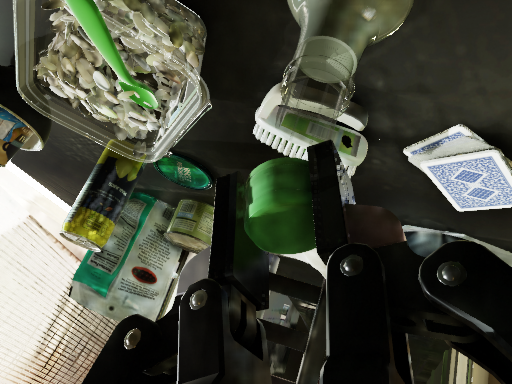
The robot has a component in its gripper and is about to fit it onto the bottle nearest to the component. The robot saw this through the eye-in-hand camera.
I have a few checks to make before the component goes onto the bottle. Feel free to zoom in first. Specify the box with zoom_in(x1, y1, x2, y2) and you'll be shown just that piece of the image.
zoom_in(200, 80, 390, 270)
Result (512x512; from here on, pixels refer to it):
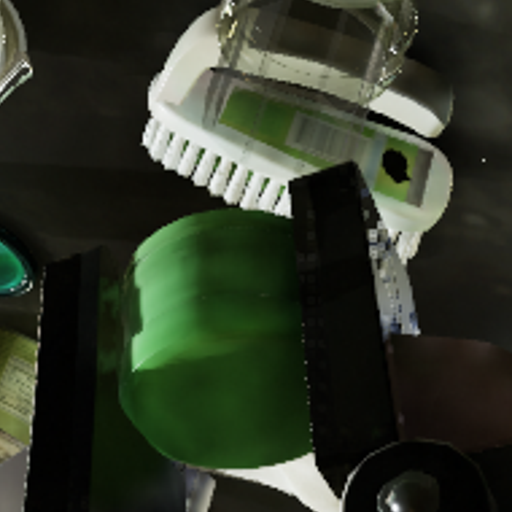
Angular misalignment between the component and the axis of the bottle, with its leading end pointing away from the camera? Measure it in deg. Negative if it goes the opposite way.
+18
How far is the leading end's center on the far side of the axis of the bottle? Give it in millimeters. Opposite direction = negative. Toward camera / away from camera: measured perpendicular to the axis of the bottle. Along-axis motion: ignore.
+2.3
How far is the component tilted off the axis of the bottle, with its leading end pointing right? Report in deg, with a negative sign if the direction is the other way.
-15
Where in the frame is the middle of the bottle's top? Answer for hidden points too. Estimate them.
(278, 132)
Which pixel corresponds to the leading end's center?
(232, 285)
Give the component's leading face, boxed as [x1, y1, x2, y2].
[123, 206, 341, 354]
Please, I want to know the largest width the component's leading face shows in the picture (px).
219 px
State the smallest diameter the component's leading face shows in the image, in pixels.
147 px
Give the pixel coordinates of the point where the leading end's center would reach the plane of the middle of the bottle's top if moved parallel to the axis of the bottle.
(278, 144)
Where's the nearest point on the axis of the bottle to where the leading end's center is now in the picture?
(231, 275)
